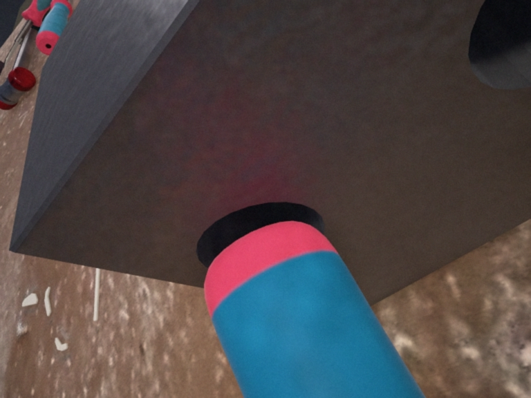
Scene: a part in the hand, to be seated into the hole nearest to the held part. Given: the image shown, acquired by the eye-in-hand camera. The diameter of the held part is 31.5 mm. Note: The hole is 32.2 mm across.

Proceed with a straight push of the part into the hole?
Not yet. Tilt the part's back end 12 degrees left and 5 degrees towards the camera, pivoting on its leading end. Shift the part 0.1 cm right and 0.3 cm away from the camera. Then guide it straight in.
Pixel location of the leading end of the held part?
(258,252)
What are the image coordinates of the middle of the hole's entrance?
(261,242)
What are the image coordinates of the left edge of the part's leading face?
(204,277)
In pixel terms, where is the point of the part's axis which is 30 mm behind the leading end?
(321,376)
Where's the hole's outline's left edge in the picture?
(197,258)
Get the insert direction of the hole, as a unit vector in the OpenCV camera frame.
[-0.21, -0.78, 0.59]
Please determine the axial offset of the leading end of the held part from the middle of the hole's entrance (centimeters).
0.4 cm
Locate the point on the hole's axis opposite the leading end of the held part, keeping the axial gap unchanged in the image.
(265,258)
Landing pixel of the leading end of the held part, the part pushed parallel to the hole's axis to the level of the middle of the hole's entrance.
(254,236)
